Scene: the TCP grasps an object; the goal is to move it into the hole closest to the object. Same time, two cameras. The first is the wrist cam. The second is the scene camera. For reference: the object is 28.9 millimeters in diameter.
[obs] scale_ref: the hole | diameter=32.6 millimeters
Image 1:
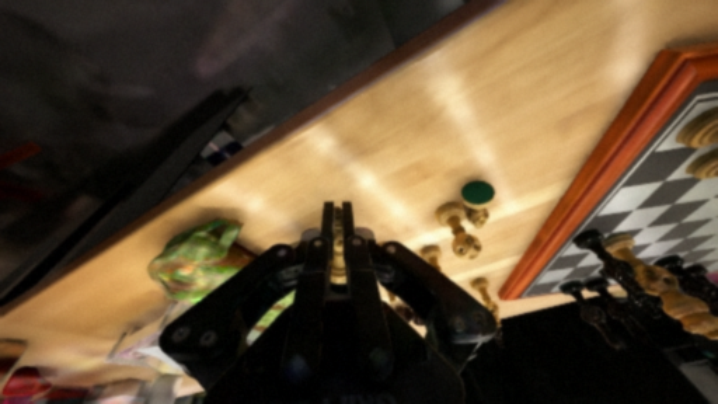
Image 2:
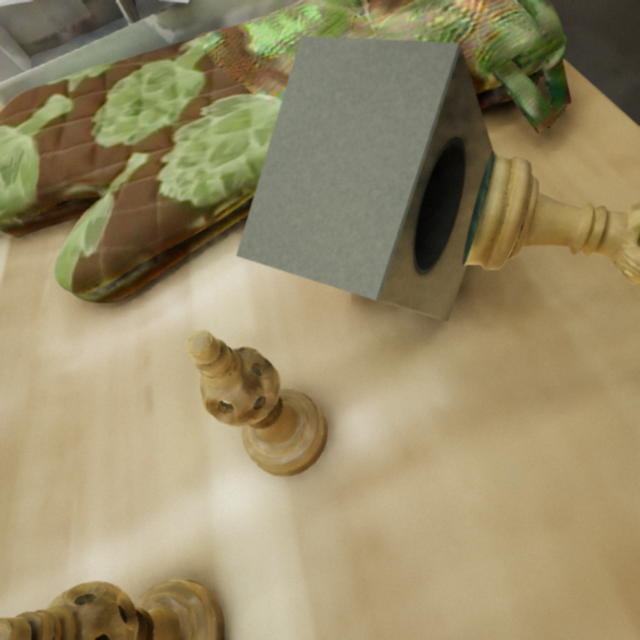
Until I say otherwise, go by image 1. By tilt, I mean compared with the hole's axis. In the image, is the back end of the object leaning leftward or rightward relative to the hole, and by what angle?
Leftward, 15°

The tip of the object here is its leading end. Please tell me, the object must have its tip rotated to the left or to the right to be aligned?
To the left.

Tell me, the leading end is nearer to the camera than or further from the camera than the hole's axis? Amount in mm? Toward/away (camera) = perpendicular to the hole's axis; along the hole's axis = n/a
0.7 mm nearer

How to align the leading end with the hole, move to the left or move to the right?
right

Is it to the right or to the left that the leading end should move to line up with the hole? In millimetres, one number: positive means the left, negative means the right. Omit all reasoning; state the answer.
-1.8

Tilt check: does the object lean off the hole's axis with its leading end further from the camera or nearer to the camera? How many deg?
7 degrees nearer
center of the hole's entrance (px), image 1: (341, 275)
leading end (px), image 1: (340, 271)
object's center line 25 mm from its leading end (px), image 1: (339, 250)
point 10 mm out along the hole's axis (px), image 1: (343, 270)
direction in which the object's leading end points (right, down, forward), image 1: [-0.01, 0.84, 0.54]
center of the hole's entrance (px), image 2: (440, 209)
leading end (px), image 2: (476, 210)
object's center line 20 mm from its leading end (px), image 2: (559, 225)
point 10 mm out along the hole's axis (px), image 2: (479, 217)
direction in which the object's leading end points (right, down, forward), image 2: [-0.95, -0.23, 0.19]
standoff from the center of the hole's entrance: 8.7 mm
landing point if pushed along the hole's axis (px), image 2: (443, 203)
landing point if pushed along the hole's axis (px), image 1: (339, 275)
